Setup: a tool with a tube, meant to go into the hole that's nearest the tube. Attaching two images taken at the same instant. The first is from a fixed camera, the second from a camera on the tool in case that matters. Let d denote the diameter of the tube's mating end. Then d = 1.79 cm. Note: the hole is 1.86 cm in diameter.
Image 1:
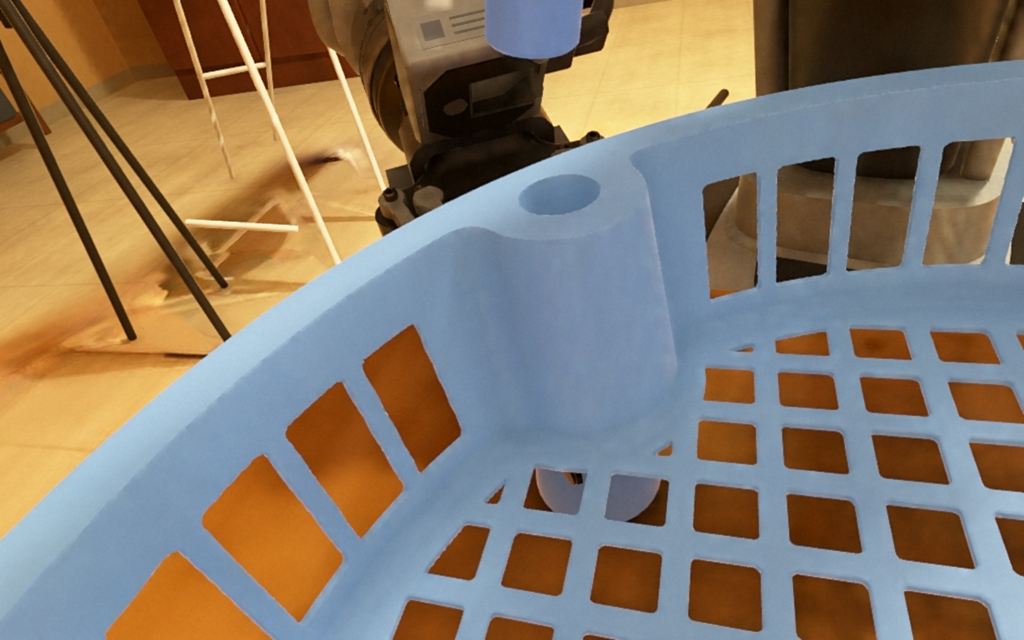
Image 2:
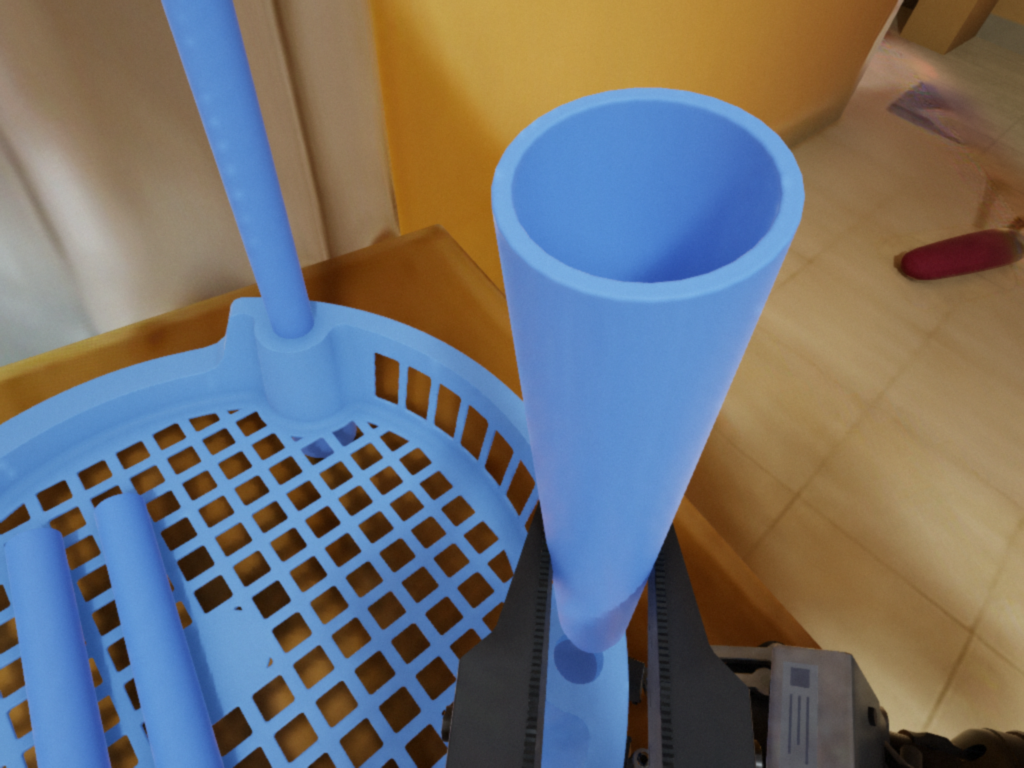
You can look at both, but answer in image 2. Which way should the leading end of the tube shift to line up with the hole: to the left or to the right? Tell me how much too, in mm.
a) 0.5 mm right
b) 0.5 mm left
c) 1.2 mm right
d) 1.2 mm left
c

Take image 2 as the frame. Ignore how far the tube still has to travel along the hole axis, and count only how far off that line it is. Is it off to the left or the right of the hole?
left

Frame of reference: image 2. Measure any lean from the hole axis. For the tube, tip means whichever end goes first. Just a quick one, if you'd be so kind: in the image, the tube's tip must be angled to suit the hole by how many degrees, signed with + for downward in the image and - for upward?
+6.9°

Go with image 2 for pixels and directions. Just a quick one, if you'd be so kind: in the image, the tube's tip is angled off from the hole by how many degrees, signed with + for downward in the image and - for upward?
-6.9°

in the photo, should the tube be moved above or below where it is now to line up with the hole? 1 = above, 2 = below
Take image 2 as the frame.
2
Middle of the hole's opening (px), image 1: (559, 193)
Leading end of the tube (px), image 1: (531, 42)
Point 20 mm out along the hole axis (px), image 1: (547, 107)
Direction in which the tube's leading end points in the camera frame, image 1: [-0.03, 0.72, 0.69]
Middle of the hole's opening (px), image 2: (578, 656)
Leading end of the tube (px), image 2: (592, 624)
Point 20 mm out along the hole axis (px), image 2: (588, 642)
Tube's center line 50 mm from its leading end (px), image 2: (595, 592)
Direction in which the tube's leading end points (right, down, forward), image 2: [0.10, 0.51, 0.85]
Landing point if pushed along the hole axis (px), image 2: (575, 650)
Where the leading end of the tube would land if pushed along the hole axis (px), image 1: (554, 199)
